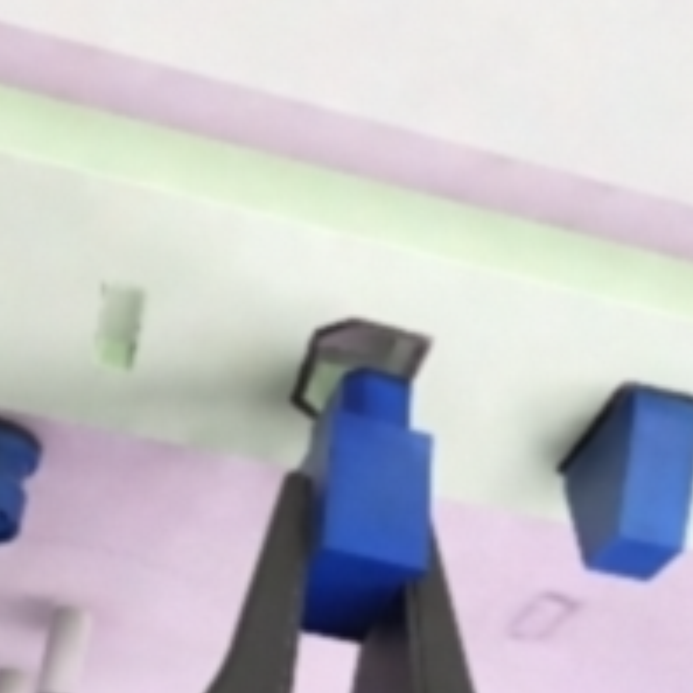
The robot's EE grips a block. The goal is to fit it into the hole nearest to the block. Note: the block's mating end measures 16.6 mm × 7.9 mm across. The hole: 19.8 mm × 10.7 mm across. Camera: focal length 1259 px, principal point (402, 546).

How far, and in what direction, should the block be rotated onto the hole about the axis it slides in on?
6 degrees counterclockwise
